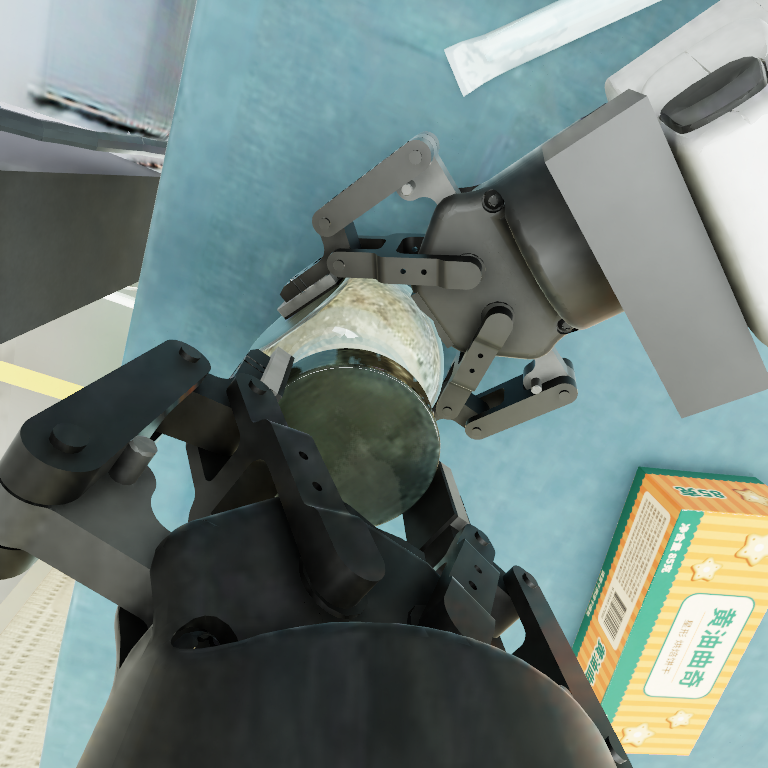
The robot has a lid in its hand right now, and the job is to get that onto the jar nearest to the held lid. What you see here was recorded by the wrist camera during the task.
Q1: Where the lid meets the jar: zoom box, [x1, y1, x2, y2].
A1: [190, 300, 470, 580]
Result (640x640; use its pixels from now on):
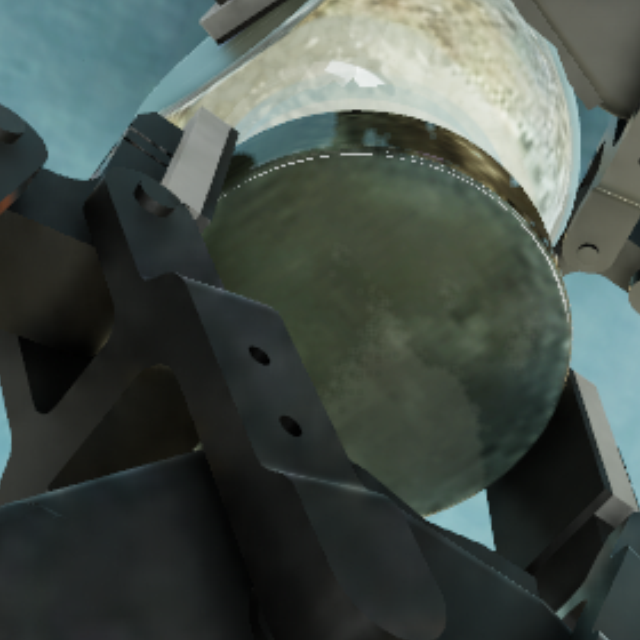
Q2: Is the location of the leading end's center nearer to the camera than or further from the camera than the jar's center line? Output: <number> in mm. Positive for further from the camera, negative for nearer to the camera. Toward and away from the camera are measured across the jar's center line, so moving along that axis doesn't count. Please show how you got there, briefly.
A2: Leading end at (358, 299), jar at (358, 256)
Gap along the axis ≈ 22.8 mm
Pushed straight on, it lands at (359, 242)
Its miss has a component of 14.3 px nearer to the camera
Scale that way ≈ 5.01 px/mm
Offset = 14.3 / 5.01 = 2.9 mm
So: -2.9
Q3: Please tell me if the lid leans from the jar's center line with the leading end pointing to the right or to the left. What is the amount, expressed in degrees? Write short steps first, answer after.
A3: Leading end at (358, 299)
10 mm back along its center line: (358, 328)
If it were straight, that would be at (358, 328)
The difference has a component of 0.4 px to the right
At about 6.47 px/mm, that's 0.4 / 6.47 = 0.1 mm
Its back end leans asin(0.1 / 10) = 1° that way, so its leading end points to the left
So: 1° left
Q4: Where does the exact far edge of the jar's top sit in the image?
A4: (354, 400)
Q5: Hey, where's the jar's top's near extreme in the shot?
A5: (361, 96)
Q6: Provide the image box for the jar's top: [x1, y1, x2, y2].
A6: [190, 98, 521, 399]
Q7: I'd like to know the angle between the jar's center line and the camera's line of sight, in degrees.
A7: 25
